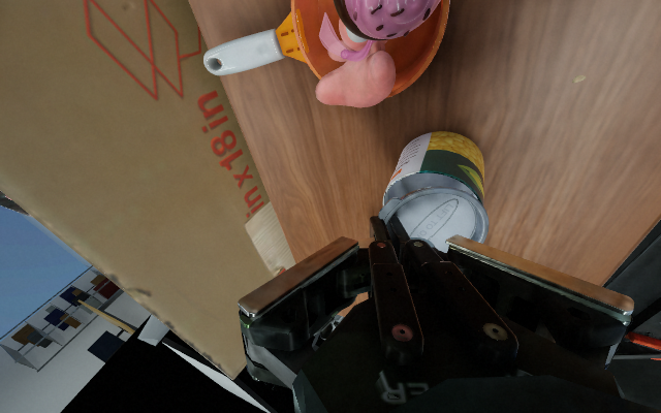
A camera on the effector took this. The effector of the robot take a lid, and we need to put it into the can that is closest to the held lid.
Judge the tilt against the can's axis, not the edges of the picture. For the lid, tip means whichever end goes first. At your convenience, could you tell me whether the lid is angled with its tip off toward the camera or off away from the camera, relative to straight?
Away
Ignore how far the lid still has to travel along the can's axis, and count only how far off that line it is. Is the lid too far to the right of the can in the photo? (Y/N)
Y
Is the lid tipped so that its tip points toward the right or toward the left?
Its tip points toward the left.
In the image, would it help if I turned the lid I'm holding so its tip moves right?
Yes
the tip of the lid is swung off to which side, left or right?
left
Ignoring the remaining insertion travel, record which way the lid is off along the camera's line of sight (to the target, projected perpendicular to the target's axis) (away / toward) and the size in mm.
Away, 2.9 mm
